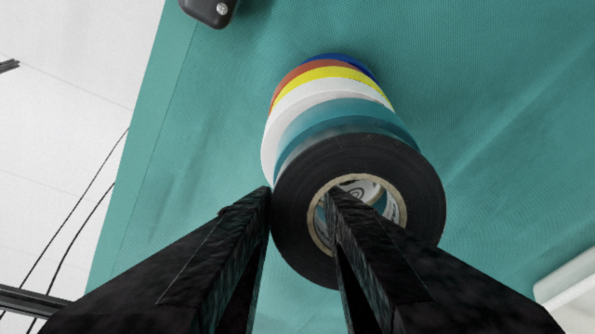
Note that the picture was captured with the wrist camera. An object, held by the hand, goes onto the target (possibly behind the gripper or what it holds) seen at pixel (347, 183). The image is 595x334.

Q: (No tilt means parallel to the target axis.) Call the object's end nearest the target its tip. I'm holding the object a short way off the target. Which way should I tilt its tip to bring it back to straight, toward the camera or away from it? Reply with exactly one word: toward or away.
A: toward
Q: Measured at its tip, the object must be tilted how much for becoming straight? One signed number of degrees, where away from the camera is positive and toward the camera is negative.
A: -16.9°
